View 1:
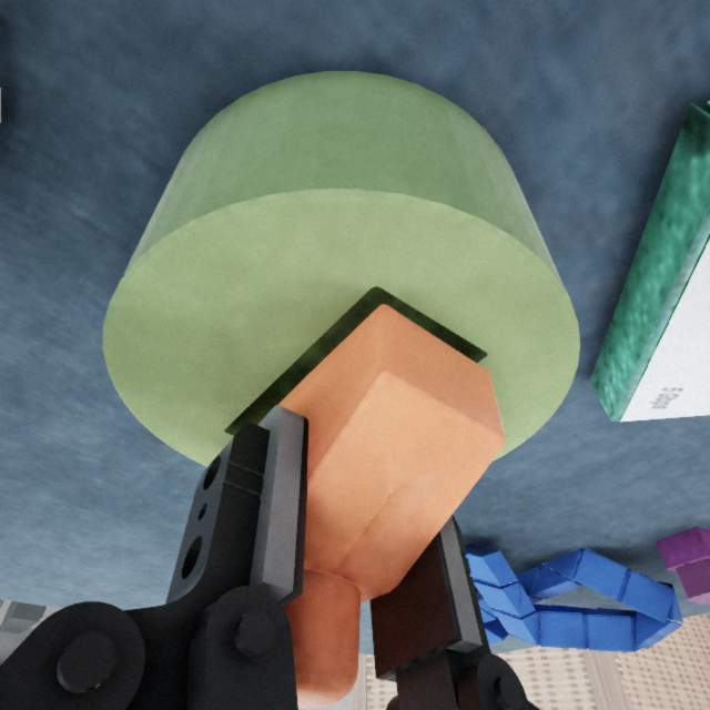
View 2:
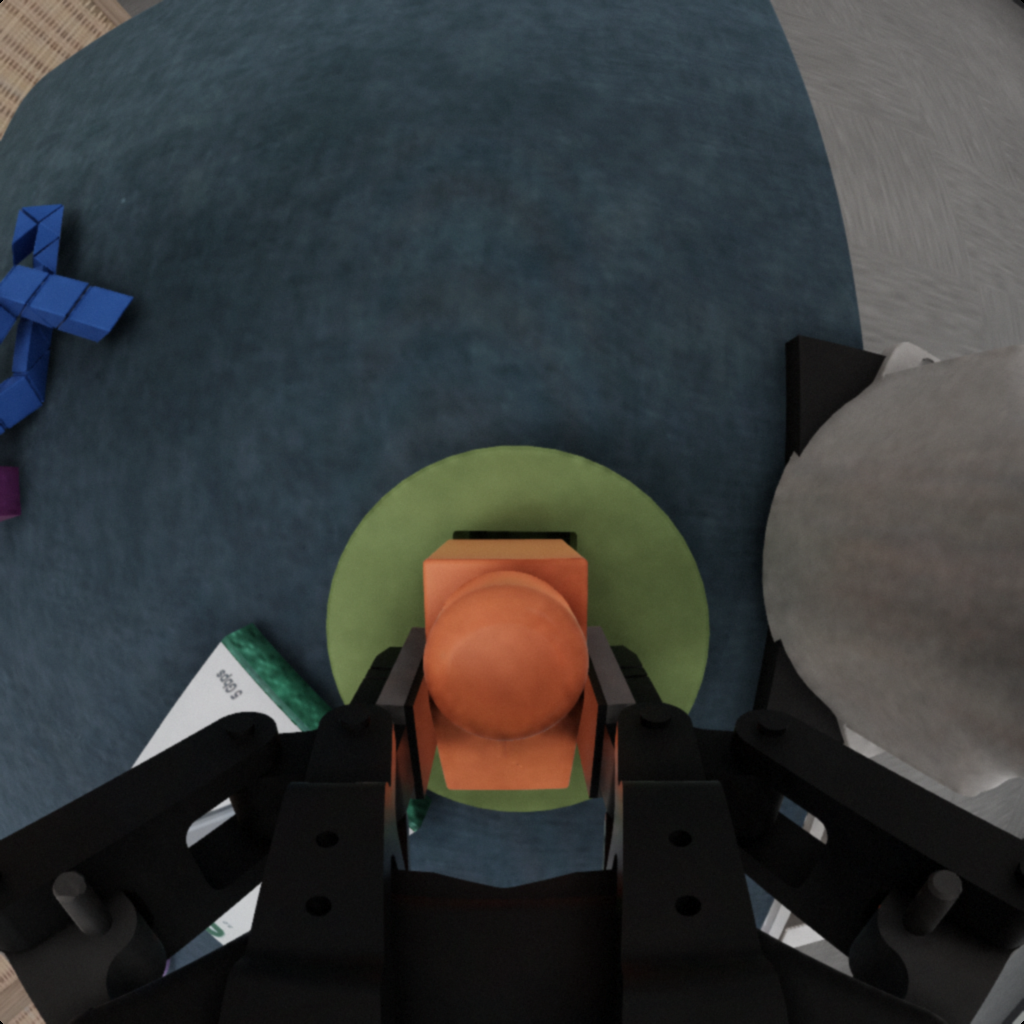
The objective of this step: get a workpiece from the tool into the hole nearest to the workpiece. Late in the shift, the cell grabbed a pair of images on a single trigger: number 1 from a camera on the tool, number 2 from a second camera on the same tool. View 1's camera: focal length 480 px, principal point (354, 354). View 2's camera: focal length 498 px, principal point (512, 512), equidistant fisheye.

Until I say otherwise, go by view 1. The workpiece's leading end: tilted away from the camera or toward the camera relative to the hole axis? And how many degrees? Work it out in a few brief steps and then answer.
Leading end at (349, 411)
50 mm back along its center line: (338, 642)
If it were straight, that would be at (348, 646)
The difference has a component of 2.9 px toward the camera
At about 1.22 px/mm, that's 2.9 / 1.22 = 2.4 mm
Its back end leans asin(2.4 / 50) = 3° that way, so its leading end points away from the camera
So: Away, 3°
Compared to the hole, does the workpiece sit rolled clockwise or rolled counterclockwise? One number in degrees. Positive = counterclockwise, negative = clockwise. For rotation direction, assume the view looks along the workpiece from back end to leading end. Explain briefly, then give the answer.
Across its leading end, its midline runs from (295, 385) to (398, 434)
Matched to the hole, that would run from (295, 385) to (397, 435)
So it's rolled about 1° counterclockwise
So: +1
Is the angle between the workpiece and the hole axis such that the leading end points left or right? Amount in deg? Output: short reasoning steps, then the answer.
Leading end at (349, 411)
50 mm back along its center line: (338, 642)
If it were straight, that would be at (348, 646)
The difference has a component of 9.9 px left
At about 5.74 px/mm, that's 9.9 / 5.74 = 1.7 mm
Its back end leans asin(1.7 / 50) = 2° that way, so its leading end points right
So: Right, 2°
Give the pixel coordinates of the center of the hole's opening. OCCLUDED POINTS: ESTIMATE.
(343, 396)
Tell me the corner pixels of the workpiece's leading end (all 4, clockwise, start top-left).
(233, 445), (382, 301), (492, 369), (328, 482)
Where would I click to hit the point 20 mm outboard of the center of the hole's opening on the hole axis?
(342, 469)
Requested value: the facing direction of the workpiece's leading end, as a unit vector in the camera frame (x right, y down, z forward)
[0.03, -0.72, 0.70]
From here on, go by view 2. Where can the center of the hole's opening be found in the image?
(514, 649)
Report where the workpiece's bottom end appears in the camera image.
(507, 655)
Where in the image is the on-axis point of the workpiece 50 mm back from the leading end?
(503, 746)
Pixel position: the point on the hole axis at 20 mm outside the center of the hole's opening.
(509, 674)
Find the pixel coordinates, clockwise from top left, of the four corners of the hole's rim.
(452, 530), (577, 531), (570, 752), (457, 749)
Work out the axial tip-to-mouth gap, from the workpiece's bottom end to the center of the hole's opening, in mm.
4.1 mm
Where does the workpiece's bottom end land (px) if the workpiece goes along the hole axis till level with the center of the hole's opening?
(508, 651)
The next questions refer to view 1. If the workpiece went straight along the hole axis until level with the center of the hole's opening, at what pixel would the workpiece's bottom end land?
(349, 398)
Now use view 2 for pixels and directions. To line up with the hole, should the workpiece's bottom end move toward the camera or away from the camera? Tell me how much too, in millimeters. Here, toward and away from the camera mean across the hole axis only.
Toward, 0.9 mm
